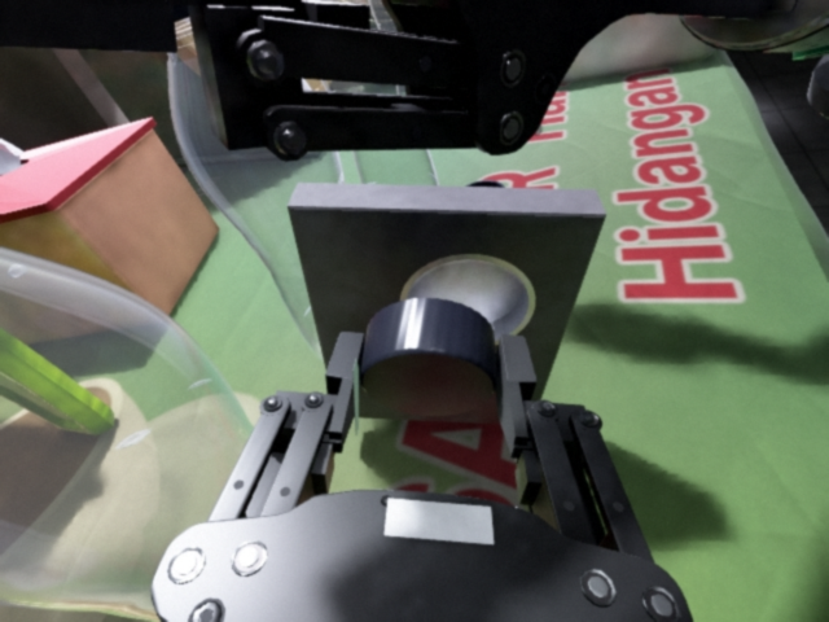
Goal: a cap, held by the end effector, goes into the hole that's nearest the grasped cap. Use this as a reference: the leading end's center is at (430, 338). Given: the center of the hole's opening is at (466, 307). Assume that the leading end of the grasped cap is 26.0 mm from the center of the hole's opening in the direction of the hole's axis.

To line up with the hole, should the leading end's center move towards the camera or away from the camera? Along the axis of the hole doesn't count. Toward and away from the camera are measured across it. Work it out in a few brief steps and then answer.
Leading end at (430, 338), hole at (466, 307)
Gap along the axis ≈ 26.0 mm
Pushed straight in, it lands at (432, 283)
Its miss has a component of 24.3 px towards the camera
Scale that way ≈ 1.99 px/mm
Offset = 24.3 / 1.99 = 12.2 mm
Answer: Away

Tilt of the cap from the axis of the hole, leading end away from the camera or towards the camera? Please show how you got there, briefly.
If it were straight, the cap would be seen about 49° from end-on
It's seen about 56° from end-on
Its rear end leans 56 - 49 = 7° away from the camera, so its leading end points towards the camera
Answer: Towards

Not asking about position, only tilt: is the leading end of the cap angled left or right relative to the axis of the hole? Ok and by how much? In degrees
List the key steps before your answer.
Leading end at (430, 338)
10 mm back along its center line: (428, 365)
If it were straight, that would be at (429, 363)
The difference has a component of 0.7 px left
At about 3.3 px/mm, that's 0.7 / 3.3 = 0.2 mm
Its rear end leans asin(0.2 / 10) = 1° that way, so its leading end points right
Answer: Right, 1°

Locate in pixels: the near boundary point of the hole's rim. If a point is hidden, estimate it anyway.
(468, 259)

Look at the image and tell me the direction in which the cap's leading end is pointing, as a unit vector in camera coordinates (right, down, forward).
[0.07, -0.79, 0.61]

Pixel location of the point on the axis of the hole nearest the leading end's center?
(468, 362)
